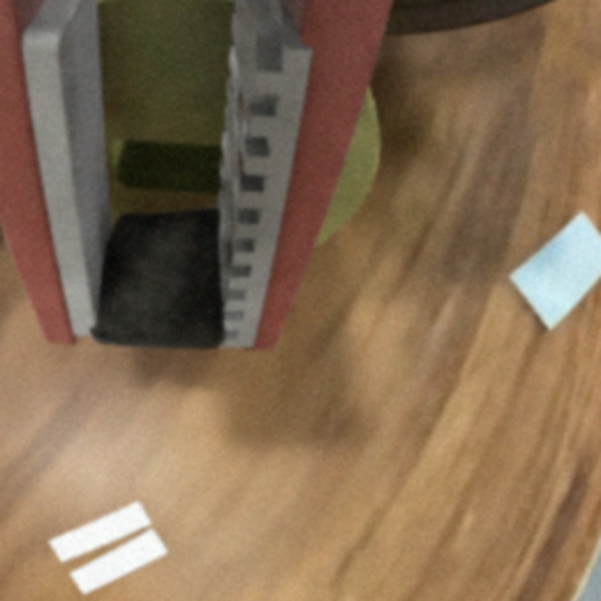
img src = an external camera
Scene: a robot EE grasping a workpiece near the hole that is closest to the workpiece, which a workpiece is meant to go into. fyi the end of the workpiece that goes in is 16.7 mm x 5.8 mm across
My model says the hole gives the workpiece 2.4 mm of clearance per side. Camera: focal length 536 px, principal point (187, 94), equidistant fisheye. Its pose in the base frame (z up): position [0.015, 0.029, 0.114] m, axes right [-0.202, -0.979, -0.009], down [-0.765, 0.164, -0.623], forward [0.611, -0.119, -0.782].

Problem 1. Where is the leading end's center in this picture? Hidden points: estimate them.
(170, 216)

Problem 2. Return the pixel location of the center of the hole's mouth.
(181, 169)

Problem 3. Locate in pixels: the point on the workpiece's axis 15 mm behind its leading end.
(157, 299)

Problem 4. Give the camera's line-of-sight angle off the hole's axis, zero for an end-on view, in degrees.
46

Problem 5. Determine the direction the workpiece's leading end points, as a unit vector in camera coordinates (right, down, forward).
[0.08, -0.53, 0.84]

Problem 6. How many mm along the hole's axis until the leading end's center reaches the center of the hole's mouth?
8.2 mm

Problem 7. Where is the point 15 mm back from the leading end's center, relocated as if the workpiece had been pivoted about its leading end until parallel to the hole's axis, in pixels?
(156, 305)

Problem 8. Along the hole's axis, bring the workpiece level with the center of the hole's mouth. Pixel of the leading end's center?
(176, 175)

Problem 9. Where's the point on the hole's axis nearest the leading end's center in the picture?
(175, 209)

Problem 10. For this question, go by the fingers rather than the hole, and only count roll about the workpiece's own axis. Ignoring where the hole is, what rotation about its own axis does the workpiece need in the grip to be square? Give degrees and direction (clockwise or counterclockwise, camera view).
9° clockwise

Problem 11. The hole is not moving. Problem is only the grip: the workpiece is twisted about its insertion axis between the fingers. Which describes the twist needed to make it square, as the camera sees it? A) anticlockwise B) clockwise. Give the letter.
B

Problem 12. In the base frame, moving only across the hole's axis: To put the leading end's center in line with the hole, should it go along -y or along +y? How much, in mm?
0.8 mm -y

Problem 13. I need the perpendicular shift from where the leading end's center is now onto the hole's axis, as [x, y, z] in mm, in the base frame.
[0.2, -0.8, 1.5]

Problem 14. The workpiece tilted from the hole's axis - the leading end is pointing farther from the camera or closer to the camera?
Farther

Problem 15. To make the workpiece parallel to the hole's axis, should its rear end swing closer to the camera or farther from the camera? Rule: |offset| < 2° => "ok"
Farther

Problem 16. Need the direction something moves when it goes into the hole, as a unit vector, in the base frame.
[0.93, -0.29, -0.24]

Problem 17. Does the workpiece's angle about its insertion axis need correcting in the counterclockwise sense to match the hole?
No.

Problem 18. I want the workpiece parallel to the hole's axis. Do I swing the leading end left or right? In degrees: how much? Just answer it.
0°
